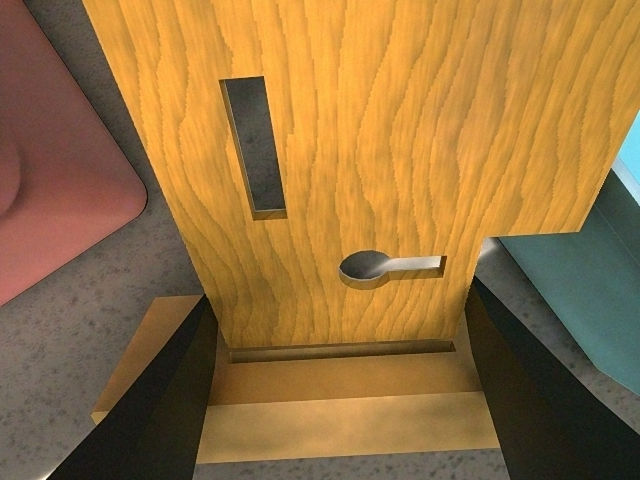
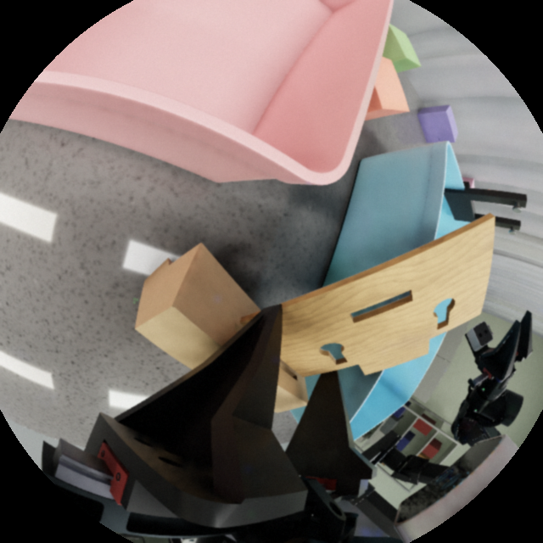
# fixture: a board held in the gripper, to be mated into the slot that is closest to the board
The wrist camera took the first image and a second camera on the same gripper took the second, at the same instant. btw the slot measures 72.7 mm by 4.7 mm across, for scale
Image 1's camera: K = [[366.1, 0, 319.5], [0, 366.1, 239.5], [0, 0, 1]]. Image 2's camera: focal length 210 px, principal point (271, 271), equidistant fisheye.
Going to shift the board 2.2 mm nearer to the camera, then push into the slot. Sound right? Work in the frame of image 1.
Not yet. Swing the board's back end 10 degrees further from the camera, pivoting on its leading end. Then make that move, and guide it straight in.
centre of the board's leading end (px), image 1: (340, 338)
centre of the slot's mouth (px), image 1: (341, 352)
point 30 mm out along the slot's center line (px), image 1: (339, 276)
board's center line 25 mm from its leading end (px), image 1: (336, 285)
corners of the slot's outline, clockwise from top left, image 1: (229, 352), (452, 340), (457, 351), (226, 364)
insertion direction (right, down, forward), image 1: [0.05, 0.86, 0.51]
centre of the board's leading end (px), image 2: (276, 353)
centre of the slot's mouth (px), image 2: (271, 358)
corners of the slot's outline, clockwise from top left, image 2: (235, 322), (296, 375), (297, 380), (234, 329)
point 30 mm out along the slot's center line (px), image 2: (317, 340)
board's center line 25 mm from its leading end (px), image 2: (314, 343)
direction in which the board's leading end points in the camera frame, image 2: [-0.84, 0.37, 0.40]
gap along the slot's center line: 3.9 mm
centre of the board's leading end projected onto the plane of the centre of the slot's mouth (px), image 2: (271, 355)
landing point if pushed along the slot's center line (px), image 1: (340, 346)
